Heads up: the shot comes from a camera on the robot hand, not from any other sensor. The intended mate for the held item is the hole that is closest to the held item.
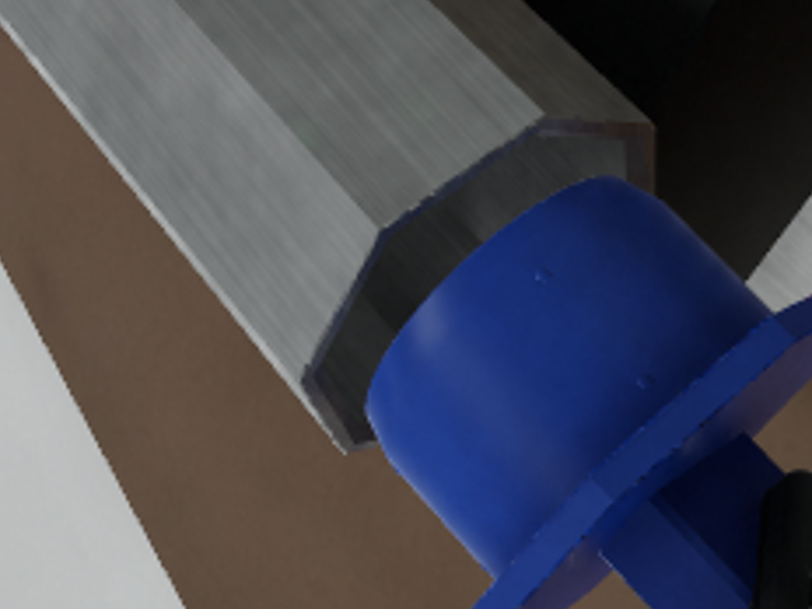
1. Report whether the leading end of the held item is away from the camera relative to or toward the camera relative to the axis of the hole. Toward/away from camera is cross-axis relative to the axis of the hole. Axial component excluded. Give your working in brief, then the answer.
Leading end at [502, 305], hole at [496, 294]
Gap along the axis ≈ 4.8 mm
Pushed straight in, it lands at [480, 281]
Its miss has a component of 20.8 px toward the camera
Scale that way ≈ 3.45 px/mm
Offset = 20.8 / 3.45 = 6.0 mm
Final answer: toward

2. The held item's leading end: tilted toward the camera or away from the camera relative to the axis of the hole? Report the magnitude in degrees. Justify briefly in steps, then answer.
If it were straight, the held item would be seen about 64° from end-on
It's seen about 73° from end-on
Its back end leans 73 - 64 = 9° away from the camera, so its leading end points toward the camera
Final answer: 9 degrees toward

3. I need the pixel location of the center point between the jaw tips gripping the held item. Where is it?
[806, 559]

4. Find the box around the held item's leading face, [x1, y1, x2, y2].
[363, 172, 630, 427]

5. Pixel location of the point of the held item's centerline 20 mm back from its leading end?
[605, 414]

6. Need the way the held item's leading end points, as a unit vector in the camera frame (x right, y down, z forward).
[-0.68, -0.71, 0.19]
